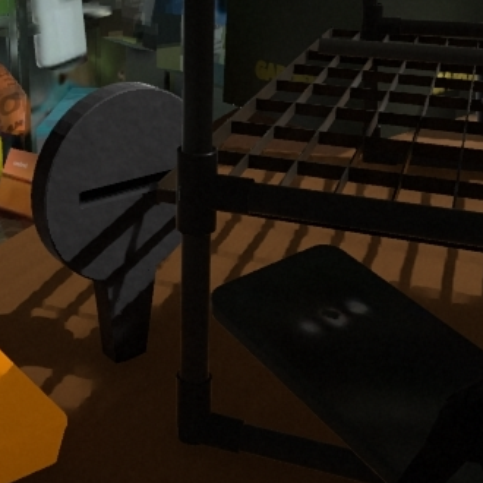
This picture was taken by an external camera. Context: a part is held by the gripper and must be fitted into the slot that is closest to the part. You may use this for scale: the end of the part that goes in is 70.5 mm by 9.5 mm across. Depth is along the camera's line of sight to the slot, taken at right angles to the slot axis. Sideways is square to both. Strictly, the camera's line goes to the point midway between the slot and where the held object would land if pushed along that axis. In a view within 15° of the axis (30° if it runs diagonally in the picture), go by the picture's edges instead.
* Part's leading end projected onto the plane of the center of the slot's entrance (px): [111, 190]
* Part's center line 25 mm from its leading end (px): [304, 303]
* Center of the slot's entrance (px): [132, 187]
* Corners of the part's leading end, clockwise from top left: [210, 287], [320, 241], [318, 257], [210, 304]
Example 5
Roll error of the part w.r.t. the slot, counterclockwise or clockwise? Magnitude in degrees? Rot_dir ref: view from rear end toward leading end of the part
8 degrees counterclockwise
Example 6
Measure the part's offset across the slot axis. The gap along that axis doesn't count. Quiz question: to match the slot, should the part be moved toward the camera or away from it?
Away from it
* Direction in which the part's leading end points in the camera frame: [-0.50, -0.43, 0.75]
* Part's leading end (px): [266, 271]
